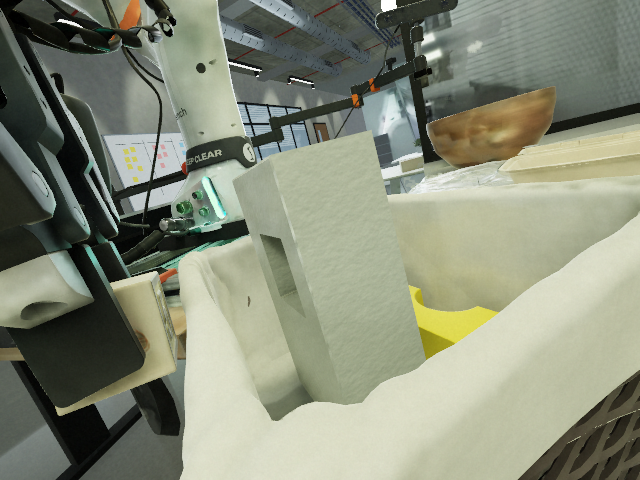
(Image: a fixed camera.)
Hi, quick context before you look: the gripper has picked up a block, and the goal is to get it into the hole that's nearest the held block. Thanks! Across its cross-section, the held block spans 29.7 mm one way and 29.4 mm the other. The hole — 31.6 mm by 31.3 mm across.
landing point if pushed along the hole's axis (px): (281, 269)
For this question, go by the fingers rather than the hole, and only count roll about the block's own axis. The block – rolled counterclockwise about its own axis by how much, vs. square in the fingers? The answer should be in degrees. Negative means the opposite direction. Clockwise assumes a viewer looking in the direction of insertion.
2
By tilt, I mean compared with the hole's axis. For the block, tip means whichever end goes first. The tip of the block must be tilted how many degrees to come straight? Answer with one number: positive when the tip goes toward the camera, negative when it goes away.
+2°
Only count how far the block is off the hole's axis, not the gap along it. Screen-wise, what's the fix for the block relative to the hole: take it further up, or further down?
Take it further down on the screen.
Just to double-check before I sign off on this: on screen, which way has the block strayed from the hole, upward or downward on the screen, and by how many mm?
Upward, 1.2 mm
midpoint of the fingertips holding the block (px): (120, 360)
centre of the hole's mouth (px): (280, 272)
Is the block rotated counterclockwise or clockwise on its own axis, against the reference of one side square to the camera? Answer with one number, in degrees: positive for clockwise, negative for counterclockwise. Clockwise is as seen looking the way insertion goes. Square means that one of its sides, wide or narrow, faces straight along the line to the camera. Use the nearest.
12
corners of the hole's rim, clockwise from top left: (259, 233), (280, 238), (306, 318), (280, 298)
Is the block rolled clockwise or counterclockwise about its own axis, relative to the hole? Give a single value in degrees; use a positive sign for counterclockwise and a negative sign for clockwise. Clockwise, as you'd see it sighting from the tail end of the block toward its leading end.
4
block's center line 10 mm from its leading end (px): (134, 325)
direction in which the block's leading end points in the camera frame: [0.88, -0.25, 0.40]
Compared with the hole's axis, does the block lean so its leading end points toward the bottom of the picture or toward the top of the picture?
down
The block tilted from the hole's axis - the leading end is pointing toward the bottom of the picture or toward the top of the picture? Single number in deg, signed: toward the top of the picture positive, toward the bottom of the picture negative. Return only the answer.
-5
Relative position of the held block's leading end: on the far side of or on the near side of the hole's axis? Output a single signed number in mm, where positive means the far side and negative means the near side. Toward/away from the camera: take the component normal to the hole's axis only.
-2.4
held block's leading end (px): (166, 315)
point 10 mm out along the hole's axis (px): (257, 282)
